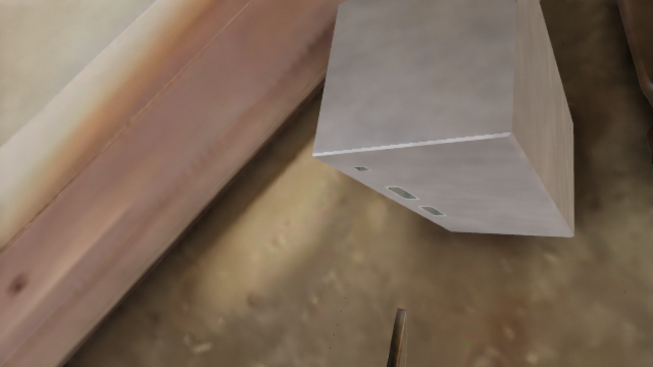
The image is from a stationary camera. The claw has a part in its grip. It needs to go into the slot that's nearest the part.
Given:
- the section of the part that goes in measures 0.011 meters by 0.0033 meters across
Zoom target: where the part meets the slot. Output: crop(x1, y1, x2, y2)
crop(290, 87, 570, 367)
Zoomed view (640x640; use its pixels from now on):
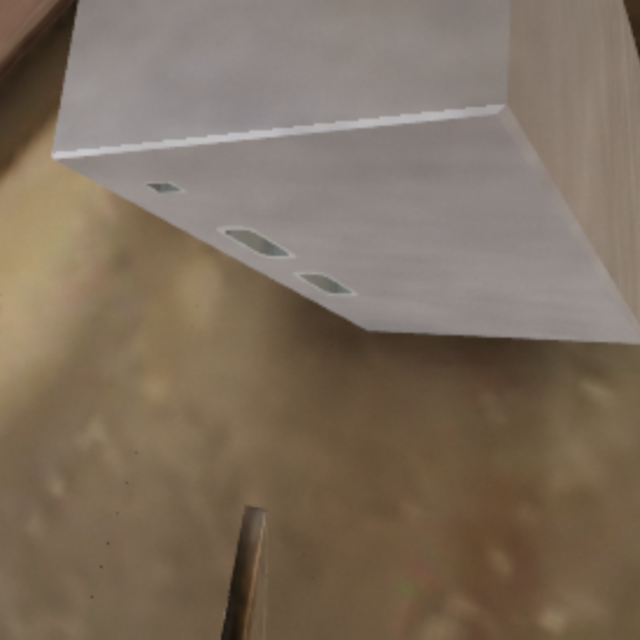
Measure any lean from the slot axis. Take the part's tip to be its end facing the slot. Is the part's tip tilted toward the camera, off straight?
Yes.
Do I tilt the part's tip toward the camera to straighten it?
No.
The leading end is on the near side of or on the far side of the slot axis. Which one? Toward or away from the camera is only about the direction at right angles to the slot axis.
Near side
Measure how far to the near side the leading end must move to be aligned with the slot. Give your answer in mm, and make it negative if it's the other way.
-2.9
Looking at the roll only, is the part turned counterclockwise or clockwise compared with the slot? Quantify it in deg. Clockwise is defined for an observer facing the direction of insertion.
13.6° clockwise
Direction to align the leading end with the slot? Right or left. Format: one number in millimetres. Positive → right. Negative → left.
-3.0
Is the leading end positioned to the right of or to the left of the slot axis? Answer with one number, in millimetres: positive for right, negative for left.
3.0
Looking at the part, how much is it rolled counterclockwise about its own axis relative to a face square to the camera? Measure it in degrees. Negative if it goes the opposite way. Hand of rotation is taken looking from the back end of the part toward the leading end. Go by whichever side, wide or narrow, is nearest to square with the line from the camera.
12.6
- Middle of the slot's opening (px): (257, 243)
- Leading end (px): (256, 507)
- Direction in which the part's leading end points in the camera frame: [0.16, -0.97, 0.18]
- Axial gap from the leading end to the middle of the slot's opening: 29.8 mm
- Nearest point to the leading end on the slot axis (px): (229, 501)
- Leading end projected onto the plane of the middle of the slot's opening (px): (283, 239)
